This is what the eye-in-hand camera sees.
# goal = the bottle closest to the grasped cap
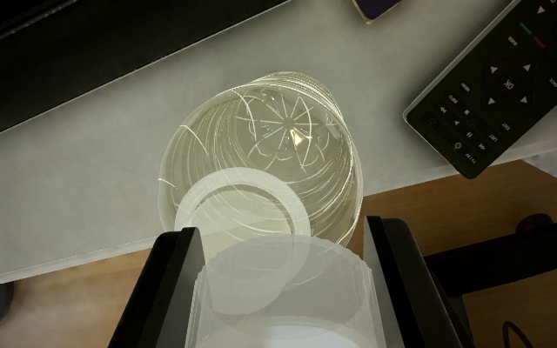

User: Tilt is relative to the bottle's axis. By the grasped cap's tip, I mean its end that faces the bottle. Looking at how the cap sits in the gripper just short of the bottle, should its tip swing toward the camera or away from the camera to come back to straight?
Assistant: Its tip should swing 21° away from the camera.
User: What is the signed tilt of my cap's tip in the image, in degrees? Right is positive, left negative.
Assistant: -10°
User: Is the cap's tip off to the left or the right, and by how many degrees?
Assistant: The left, 10°
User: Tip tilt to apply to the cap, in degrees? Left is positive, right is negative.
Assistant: -10°
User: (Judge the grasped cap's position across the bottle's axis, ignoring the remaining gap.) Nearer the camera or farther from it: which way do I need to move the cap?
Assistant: Farther from it.
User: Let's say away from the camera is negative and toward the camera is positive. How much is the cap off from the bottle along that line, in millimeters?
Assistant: +5.9 mm
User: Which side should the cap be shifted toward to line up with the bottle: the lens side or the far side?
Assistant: the far side
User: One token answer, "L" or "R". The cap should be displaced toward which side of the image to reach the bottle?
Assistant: L
